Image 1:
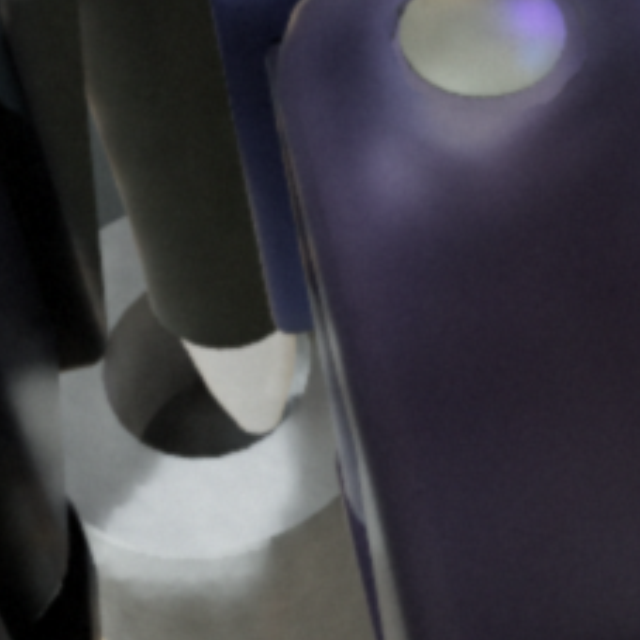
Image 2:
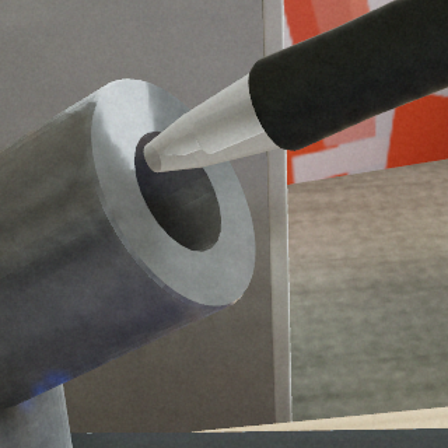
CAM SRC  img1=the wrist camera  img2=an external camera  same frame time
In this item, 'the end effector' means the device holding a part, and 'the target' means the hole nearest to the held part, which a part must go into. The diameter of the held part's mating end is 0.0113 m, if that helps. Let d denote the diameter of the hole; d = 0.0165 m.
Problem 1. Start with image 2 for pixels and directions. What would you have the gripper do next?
Swing the part's tail end 5° up in the image and 3° towards the camera, pivoting on its leading end. Move the part 5 mm down in the image and 5 mm away from the camera. Then guide it straight in.
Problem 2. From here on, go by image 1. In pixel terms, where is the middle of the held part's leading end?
(259, 412)
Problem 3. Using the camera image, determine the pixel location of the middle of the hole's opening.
(206, 360)
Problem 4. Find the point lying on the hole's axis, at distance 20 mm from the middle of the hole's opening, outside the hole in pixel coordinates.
(176, 231)
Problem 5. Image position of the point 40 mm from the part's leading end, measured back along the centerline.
(183, 73)
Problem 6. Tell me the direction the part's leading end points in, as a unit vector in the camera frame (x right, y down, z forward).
[0.07, 0.71, 0.70]
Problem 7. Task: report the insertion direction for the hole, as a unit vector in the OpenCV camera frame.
[0.03, 0.64, 0.77]
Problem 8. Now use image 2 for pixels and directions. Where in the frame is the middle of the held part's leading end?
(152, 158)
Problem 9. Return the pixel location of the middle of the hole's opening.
(179, 190)
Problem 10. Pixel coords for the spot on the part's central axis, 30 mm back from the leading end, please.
(370, 65)
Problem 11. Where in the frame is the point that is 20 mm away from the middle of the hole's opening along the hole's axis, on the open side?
(307, 122)
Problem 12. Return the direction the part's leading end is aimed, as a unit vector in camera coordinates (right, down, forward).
[-0.87, 0.32, 0.38]
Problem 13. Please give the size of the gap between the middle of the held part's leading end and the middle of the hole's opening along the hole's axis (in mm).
2 mm
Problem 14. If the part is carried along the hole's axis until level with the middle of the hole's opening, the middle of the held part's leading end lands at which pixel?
(140, 165)
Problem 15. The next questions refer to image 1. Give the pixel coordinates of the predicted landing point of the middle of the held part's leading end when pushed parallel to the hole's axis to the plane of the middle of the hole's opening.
(261, 423)
